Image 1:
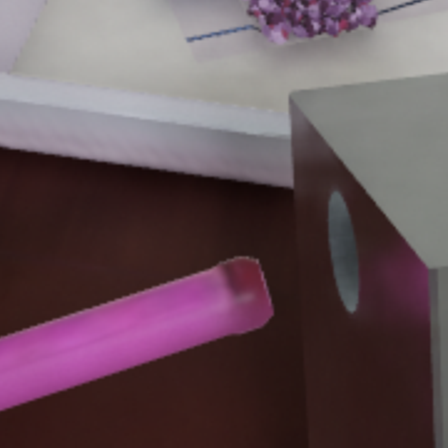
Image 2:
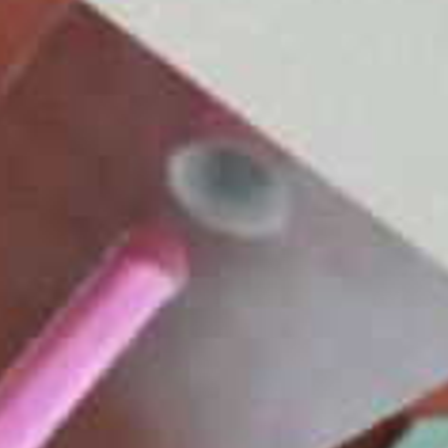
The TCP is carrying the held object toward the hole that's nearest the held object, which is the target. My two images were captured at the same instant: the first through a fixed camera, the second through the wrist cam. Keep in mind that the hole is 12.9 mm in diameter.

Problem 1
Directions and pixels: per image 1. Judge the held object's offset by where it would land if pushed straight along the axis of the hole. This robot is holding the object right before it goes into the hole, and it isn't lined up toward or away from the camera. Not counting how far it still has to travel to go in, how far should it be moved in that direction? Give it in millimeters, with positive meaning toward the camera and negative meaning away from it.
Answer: +3.3 mm
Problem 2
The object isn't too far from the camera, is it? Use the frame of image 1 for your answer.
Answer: Yes, it is.
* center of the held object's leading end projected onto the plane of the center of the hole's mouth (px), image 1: (340, 275)
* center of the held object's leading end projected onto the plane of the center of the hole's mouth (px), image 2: (196, 193)
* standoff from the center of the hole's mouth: 8.2 mm
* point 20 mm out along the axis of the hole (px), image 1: (155, 279)
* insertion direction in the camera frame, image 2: [0.50, -0.69, 0.52]
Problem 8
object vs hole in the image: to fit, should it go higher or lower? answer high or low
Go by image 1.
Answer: high
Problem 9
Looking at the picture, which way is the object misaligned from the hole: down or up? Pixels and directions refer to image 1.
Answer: Down
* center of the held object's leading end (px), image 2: (163, 246)
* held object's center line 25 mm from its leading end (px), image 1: (38, 361)
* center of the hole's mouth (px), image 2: (227, 190)
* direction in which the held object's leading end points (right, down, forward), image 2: [0.65, -0.70, 0.31]
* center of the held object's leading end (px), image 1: (265, 286)
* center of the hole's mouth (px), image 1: (343, 251)
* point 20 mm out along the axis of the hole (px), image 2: (144, 326)
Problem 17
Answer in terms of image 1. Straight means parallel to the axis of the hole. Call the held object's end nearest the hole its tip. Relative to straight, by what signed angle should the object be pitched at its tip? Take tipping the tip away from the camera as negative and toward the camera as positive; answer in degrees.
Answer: -11°
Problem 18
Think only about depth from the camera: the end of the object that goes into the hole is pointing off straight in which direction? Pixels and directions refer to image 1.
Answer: Toward the camera
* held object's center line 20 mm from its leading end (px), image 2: (44, 385)
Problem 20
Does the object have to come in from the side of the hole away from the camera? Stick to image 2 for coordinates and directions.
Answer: Yes
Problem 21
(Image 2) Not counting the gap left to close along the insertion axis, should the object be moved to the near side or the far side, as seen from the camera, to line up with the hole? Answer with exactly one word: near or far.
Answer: near
